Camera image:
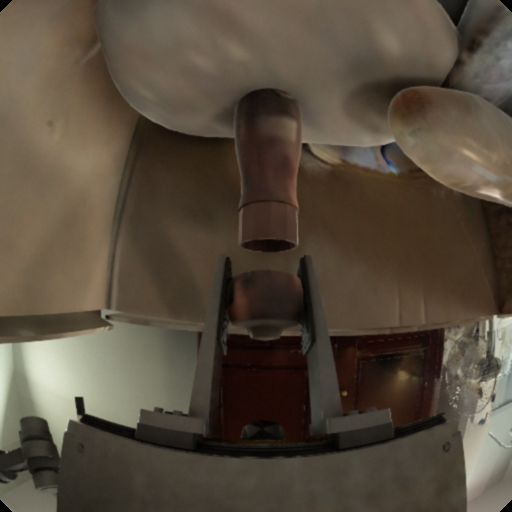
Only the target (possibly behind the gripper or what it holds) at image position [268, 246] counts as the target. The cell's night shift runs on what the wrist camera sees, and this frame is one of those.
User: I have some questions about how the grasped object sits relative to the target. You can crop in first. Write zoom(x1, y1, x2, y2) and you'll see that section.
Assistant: zoom(190, 210, 340, 360)
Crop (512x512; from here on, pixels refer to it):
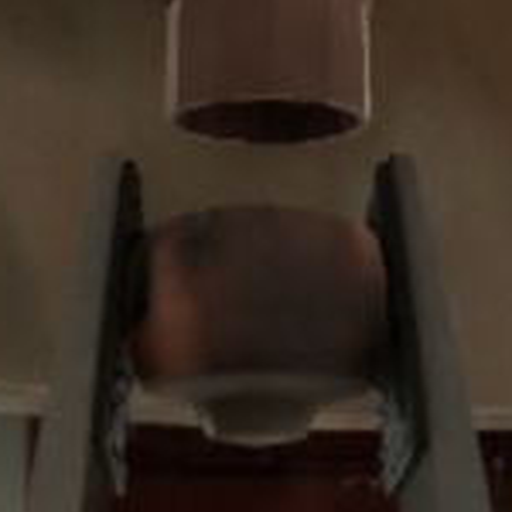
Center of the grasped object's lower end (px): (257, 249)
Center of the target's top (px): (268, 123)
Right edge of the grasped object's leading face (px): (377, 249)
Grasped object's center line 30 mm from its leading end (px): (255, 435)
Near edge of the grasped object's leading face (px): (257, 203)
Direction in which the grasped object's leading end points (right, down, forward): [0.02, -0.90, 0.43]
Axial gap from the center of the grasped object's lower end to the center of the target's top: 21.4 mm
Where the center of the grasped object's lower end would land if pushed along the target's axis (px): (259, 120)
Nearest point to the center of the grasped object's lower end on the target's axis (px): (267, 250)

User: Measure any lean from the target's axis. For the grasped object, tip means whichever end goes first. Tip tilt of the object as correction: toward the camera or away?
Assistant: As correction, the tip should be tilted 14° toward the camera.

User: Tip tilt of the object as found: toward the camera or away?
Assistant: As found, the tip is tilted 14° away from the camera.

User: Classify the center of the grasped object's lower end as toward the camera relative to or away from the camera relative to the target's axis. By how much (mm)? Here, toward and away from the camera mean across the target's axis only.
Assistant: Can't tell exactly from this view: probably between 7.0 mm toward and 4.0 mm away. A closer look or another angle would help.
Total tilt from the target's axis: 14°
